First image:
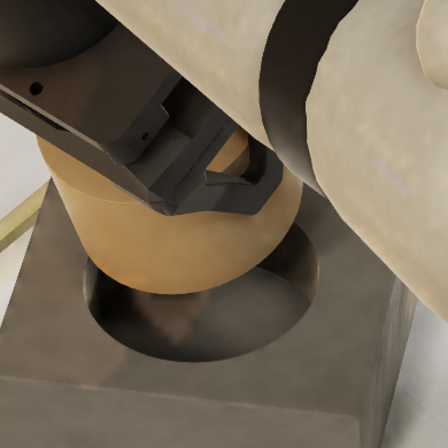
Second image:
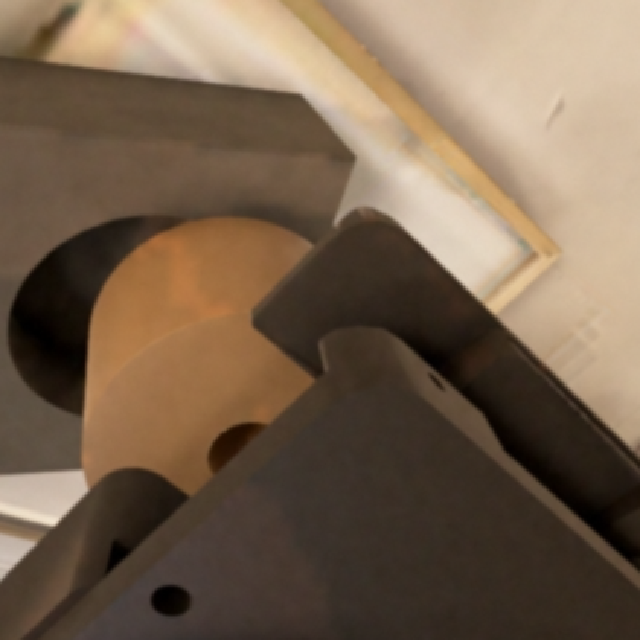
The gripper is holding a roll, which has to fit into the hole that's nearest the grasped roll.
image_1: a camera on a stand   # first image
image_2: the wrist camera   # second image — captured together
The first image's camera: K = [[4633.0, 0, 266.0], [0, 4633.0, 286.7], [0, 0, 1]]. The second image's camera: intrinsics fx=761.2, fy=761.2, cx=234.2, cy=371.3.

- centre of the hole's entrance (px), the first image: (200, 276)
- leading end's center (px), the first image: (189, 198)
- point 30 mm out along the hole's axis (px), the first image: (194, 203)
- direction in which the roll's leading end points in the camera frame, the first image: [0.22, 0.55, 0.81]
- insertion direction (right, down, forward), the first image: [0.05, 0.70, 0.71]
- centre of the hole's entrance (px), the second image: (140, 328)
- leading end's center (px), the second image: (222, 340)
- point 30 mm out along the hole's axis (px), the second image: (166, 404)
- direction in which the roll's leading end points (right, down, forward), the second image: [-0.13, -0.54, 0.83]
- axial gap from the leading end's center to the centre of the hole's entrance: 13.2 mm
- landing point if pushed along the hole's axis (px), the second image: (209, 309)
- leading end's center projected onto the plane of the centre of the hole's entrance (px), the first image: (192, 230)
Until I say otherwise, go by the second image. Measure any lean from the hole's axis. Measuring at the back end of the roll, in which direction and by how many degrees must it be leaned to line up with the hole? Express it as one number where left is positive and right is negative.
-7°
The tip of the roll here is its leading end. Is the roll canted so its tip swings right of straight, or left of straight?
Right
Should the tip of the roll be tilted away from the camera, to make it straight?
No
